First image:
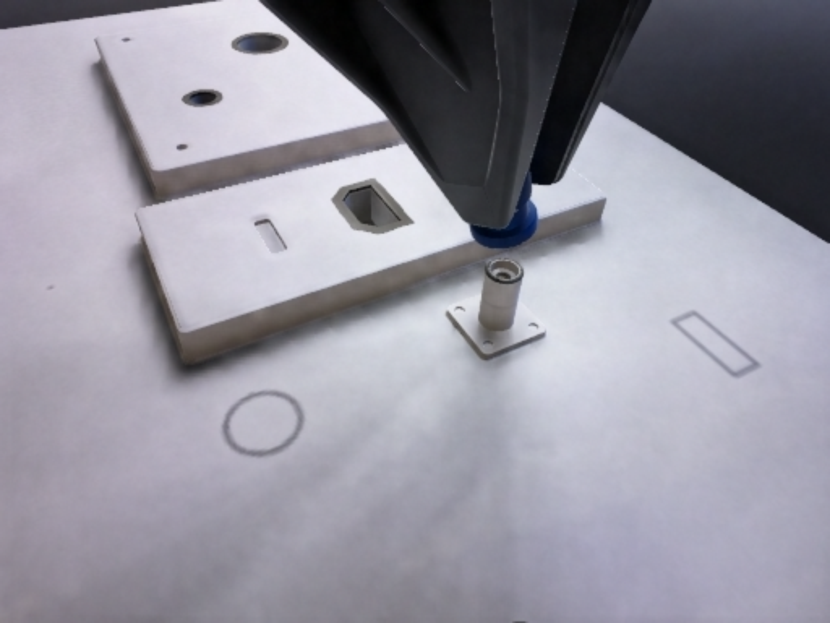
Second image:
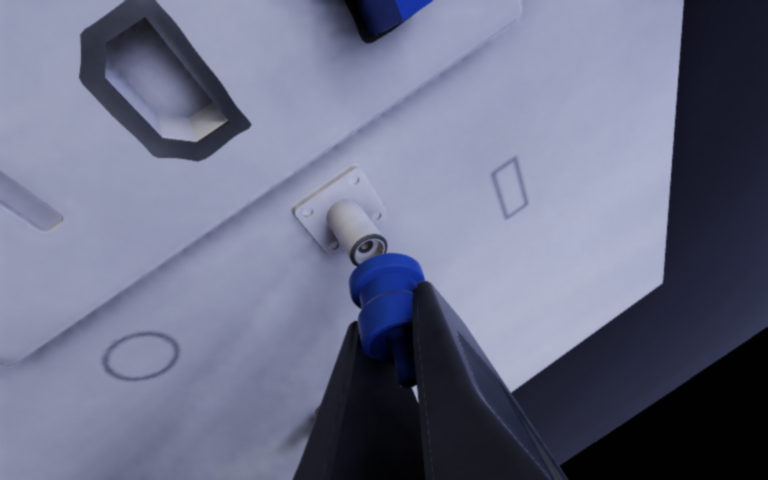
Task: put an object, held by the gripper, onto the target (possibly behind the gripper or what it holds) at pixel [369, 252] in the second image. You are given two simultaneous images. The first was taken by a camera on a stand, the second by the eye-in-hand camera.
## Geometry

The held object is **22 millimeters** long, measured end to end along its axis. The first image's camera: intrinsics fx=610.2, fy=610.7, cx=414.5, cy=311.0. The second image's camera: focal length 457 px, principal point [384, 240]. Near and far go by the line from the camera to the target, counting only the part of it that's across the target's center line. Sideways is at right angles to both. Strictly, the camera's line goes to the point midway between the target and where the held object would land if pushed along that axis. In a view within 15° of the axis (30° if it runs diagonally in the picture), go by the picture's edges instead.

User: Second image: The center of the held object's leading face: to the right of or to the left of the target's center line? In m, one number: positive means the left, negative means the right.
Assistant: 0.000
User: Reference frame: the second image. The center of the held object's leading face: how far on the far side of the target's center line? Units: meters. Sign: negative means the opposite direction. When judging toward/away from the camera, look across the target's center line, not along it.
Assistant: -0.002
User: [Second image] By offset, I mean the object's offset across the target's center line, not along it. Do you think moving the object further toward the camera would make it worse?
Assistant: Yes
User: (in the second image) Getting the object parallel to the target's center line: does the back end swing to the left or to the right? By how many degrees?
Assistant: 16.1° right
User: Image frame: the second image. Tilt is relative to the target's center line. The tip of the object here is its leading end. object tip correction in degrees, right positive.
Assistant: -16.1
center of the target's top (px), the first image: [504, 269]
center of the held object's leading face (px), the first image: [504, 226]
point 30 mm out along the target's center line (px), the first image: [526, 142]
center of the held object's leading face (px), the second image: [385, 277]
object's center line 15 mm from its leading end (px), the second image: [401, 345]
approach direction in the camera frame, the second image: [-0.42, -0.56, 0.71]
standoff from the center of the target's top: 0.010 m
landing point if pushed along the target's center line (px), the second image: [364, 247]
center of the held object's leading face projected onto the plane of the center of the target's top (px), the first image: [497, 263]
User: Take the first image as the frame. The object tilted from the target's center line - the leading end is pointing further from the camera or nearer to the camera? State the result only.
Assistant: further
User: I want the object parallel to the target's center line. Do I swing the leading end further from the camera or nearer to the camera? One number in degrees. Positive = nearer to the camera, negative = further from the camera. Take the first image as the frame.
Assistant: 9.7
